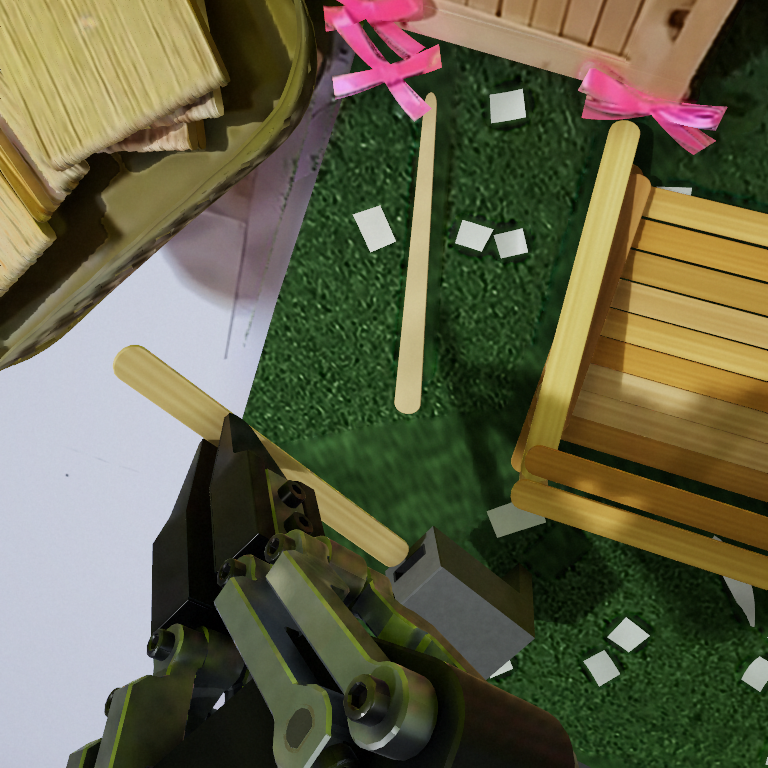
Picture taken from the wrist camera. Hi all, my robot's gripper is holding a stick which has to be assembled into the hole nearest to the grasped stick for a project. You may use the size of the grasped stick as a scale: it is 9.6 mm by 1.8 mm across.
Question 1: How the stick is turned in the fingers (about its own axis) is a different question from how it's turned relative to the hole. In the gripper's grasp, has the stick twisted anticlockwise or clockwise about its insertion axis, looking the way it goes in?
Anticlockwise
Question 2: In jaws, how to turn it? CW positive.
+14°
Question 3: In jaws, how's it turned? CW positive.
-14°
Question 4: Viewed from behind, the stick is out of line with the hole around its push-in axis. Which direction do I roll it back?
Clockwise
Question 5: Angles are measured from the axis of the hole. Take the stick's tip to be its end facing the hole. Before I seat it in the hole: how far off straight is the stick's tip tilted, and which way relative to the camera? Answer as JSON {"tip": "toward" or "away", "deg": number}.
{"tip": "away", "deg": 16}
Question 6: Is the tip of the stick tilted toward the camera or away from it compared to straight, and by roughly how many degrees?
Away from the camera, 16°
